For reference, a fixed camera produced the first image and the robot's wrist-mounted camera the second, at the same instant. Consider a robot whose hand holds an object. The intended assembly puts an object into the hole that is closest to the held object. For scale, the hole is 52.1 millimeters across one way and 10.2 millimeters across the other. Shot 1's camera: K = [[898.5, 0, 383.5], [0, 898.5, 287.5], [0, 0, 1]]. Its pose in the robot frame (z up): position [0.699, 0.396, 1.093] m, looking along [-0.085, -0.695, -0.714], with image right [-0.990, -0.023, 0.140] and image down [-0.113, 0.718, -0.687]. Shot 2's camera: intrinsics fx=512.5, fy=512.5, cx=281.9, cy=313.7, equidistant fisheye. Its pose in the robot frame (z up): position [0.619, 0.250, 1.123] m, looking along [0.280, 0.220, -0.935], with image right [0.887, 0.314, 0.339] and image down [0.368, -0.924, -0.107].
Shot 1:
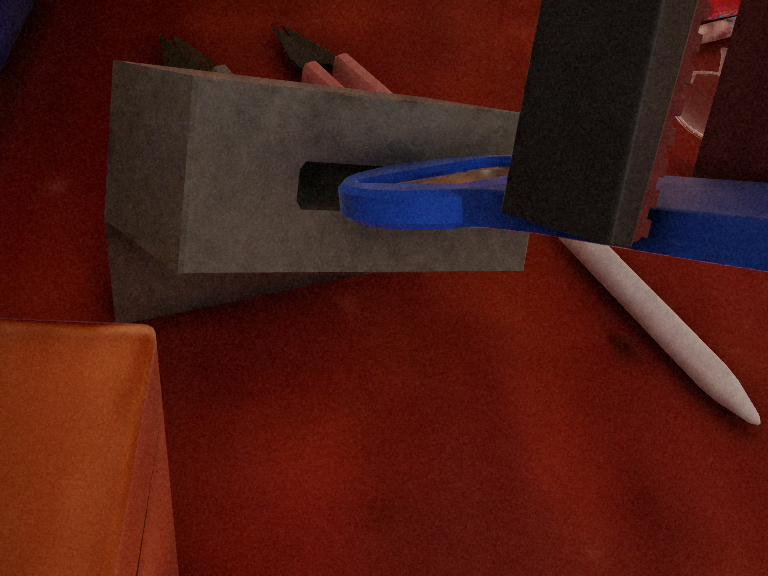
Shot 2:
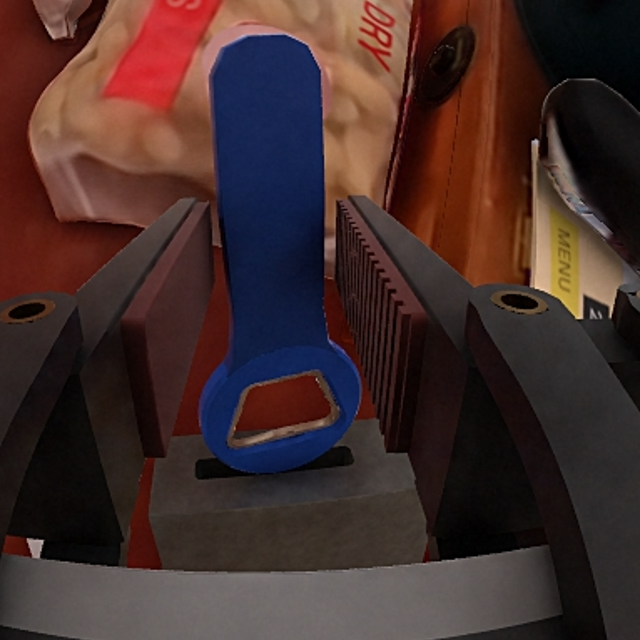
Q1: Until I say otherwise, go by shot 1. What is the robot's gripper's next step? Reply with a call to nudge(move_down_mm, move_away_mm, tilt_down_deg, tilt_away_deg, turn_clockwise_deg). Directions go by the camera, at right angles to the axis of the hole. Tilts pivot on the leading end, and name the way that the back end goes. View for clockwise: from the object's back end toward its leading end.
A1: nudge(1.6, 3.7, 6, 0, 11)
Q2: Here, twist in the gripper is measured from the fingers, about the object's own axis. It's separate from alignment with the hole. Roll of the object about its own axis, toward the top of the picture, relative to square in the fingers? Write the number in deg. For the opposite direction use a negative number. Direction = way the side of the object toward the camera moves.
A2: -17
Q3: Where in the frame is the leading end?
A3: (393, 180)
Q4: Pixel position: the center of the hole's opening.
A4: (402, 190)
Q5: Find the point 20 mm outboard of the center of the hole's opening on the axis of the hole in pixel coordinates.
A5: (454, 207)
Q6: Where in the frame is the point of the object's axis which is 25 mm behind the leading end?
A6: (463, 188)
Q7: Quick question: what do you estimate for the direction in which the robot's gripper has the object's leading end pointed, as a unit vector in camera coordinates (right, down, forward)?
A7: [-0.55, -0.16, 0.82]
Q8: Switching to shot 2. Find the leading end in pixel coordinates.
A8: (285, 464)
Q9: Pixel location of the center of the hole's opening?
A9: (274, 463)
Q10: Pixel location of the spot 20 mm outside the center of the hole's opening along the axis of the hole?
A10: (272, 413)
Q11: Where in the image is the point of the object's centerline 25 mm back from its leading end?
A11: (282, 406)
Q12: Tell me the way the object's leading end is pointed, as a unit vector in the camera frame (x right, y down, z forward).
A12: [0.04, 0.86, 0.50]
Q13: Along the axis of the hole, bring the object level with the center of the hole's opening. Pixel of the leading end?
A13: (285, 466)
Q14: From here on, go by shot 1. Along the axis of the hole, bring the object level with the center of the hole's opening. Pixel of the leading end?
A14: (391, 179)
